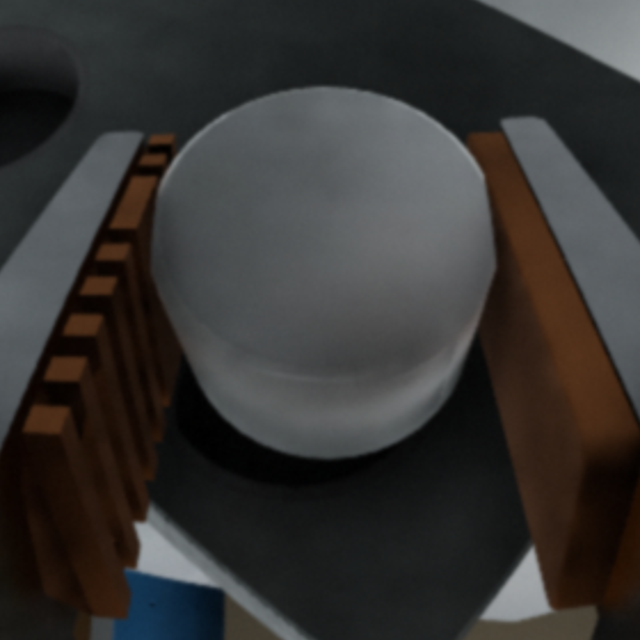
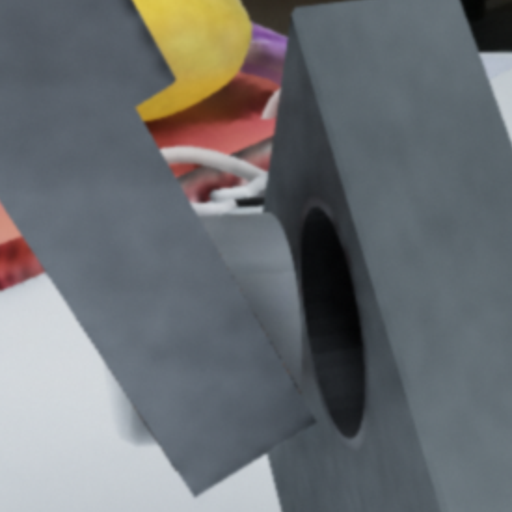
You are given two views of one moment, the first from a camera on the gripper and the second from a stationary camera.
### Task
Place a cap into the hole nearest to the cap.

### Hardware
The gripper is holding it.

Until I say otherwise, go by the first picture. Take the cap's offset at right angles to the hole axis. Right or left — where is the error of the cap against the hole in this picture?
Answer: Right

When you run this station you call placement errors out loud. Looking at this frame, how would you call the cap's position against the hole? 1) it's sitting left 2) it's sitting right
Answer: 2

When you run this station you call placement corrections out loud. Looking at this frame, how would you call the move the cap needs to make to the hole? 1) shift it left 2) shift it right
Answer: 1

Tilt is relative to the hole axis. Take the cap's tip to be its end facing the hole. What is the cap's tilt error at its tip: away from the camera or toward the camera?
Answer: The tip is off by 5.9° away from the camera.

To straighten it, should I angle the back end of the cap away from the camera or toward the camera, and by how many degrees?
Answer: Away from the camera, 5.9 degrees
